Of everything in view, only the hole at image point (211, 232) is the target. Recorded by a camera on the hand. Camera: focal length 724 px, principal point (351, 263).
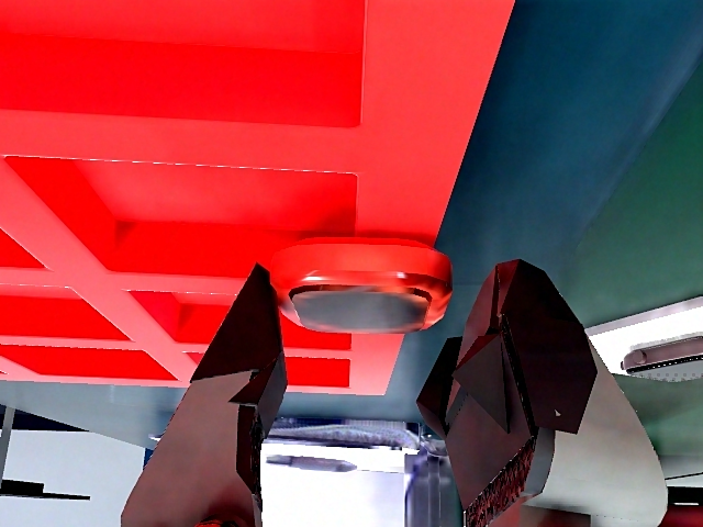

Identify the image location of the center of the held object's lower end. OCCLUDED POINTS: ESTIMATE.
(362, 267)
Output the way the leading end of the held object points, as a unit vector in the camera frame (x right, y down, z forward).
[0.03, -0.95, 0.31]
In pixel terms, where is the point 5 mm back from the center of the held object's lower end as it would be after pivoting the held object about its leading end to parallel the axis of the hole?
(361, 291)
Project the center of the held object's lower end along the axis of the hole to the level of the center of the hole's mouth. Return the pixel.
(362, 261)
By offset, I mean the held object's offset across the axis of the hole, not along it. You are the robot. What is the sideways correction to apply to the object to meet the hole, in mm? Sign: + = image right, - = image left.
-28 mm
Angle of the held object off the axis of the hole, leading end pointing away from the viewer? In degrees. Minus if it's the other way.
-1.2
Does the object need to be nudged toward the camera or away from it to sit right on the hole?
Toward it
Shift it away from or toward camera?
Toward
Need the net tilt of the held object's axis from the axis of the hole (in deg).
1.2°
